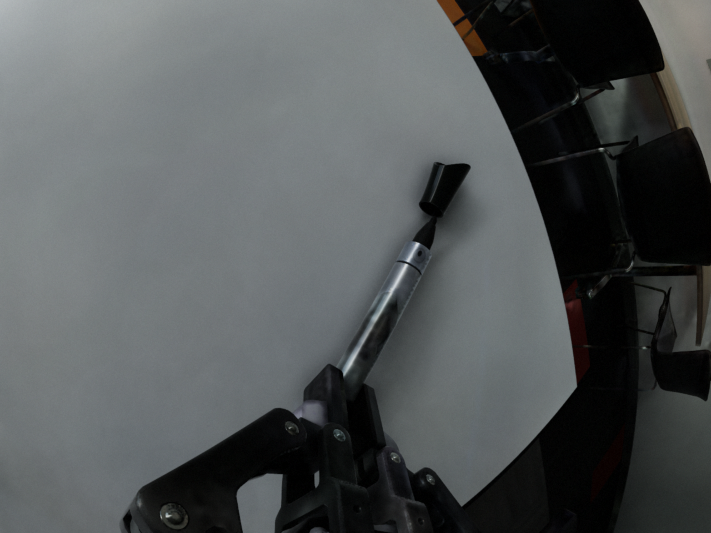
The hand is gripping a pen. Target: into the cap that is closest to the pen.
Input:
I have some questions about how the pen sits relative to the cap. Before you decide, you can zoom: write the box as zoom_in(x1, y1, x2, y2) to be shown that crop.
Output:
zoom_in(400, 170, 500, 270)
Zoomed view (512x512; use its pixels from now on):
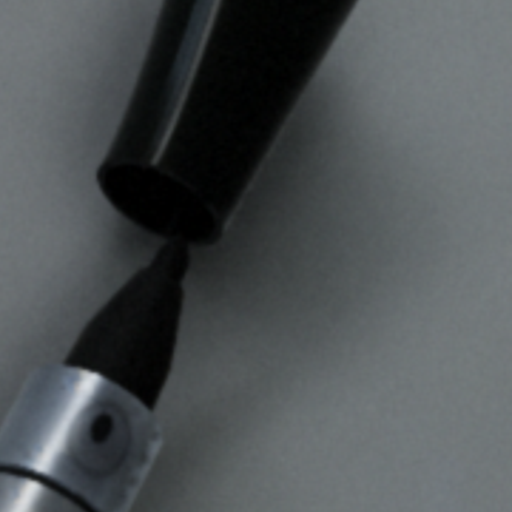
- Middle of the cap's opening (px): (159, 202)
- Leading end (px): (182, 238)
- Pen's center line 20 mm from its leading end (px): (109, 382)
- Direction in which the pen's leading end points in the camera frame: [0.49, -0.82, 0.31]
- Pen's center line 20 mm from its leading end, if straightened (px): (102, 388)
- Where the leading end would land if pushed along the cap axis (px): (192, 219)
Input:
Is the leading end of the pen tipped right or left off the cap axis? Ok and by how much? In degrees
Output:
1 degree left
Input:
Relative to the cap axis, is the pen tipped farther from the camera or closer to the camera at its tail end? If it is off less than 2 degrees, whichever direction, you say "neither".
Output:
Closer
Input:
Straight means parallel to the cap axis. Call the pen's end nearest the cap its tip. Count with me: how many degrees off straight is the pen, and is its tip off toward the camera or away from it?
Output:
7 degrees, away from the camera.
